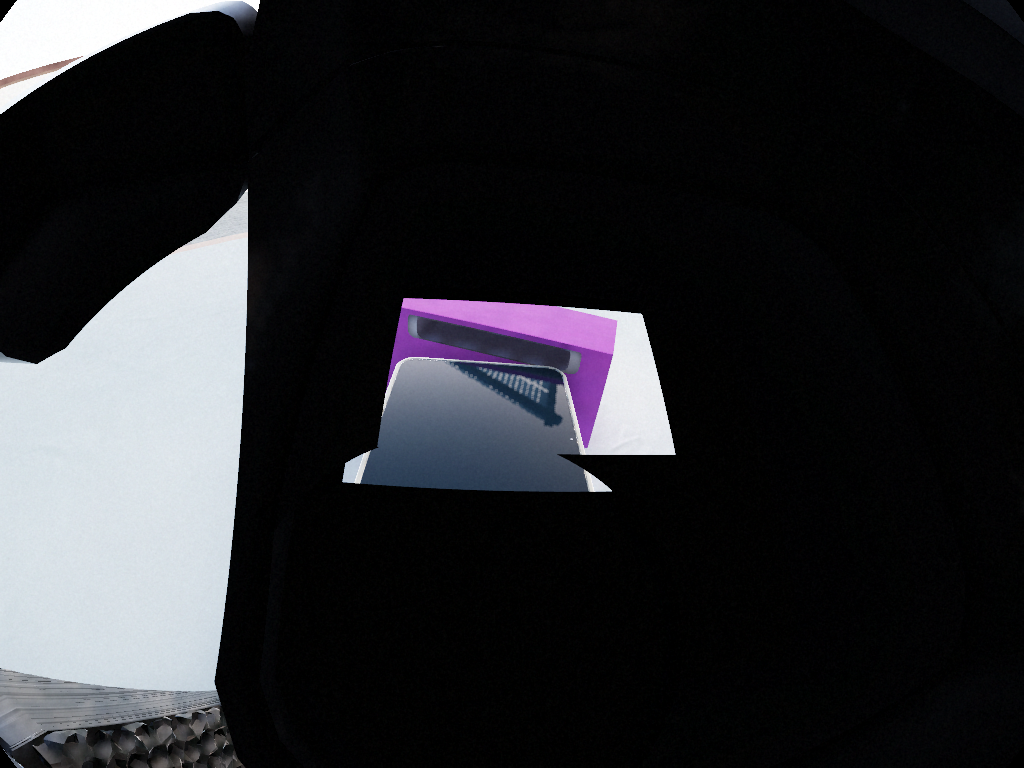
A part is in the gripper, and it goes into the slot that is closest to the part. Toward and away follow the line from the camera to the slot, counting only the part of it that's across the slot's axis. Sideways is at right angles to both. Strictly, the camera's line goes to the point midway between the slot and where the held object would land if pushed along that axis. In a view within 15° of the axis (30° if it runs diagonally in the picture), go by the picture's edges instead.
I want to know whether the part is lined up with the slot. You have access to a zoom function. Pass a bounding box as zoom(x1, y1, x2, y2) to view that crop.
zoom(270, 220, 610, 560)
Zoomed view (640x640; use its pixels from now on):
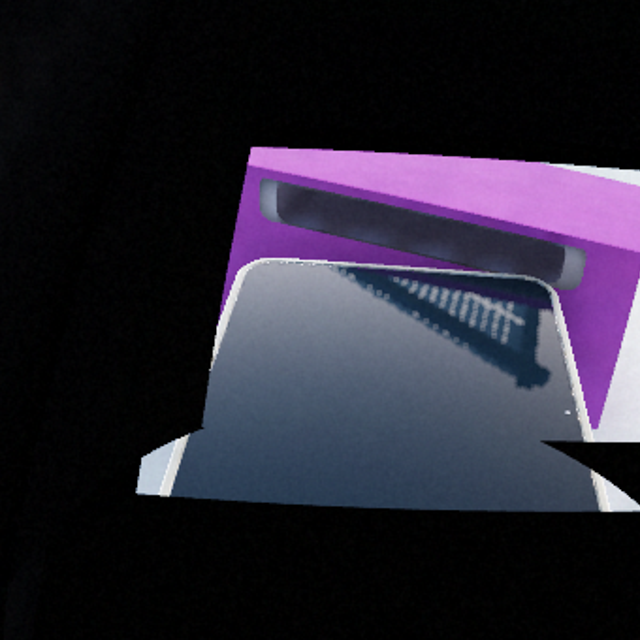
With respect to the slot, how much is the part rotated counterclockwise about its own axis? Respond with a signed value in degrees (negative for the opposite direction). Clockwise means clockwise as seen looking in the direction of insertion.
+1
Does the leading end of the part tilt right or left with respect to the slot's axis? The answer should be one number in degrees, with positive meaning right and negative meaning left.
-16
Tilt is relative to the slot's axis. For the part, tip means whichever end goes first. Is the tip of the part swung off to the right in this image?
No.
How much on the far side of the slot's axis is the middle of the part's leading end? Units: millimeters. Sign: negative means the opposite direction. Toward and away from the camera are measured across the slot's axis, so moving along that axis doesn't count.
+6.7
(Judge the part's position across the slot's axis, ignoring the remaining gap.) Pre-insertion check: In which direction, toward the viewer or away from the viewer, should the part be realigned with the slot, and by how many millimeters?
Toward the viewer, 6.7 mm
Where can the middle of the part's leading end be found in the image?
(397, 280)
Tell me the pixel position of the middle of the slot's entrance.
(413, 232)
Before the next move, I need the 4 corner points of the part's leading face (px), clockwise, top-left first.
(259, 254), (538, 274), (532, 306), (260, 288)
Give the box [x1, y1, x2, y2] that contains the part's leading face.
[259, 254, 538, 306]
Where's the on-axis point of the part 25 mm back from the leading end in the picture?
(394, 337)
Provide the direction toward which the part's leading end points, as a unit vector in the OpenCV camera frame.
[-0.03, -0.54, 0.84]
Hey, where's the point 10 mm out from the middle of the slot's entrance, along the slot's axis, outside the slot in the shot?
(401, 248)
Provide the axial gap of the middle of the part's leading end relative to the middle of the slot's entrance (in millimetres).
12.8
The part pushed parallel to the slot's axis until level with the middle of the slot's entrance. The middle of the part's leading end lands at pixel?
(413, 259)
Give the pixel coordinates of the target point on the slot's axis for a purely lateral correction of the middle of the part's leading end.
(398, 253)
